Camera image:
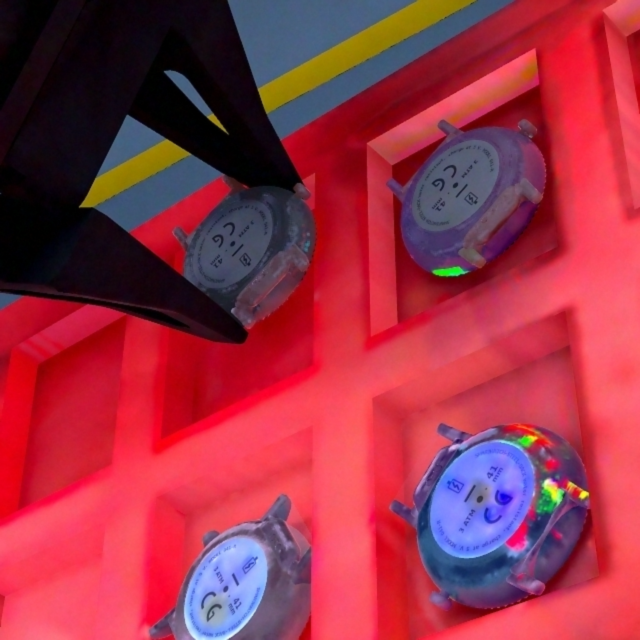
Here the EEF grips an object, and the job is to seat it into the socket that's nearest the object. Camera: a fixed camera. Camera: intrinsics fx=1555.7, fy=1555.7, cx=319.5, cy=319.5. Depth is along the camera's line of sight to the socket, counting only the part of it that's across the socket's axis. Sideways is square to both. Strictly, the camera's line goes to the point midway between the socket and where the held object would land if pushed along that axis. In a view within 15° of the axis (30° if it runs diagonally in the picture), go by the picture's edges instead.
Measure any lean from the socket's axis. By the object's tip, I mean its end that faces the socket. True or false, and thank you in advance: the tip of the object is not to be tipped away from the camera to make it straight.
True

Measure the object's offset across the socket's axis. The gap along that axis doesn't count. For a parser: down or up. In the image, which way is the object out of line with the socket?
up

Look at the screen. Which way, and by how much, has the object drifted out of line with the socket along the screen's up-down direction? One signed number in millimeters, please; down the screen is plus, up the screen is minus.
-12.3 mm

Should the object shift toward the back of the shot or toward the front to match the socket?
Toward the back

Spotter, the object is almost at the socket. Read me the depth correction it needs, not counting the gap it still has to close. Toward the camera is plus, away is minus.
-2.0 mm

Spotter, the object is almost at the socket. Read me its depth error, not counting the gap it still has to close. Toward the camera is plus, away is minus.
+2.0 mm
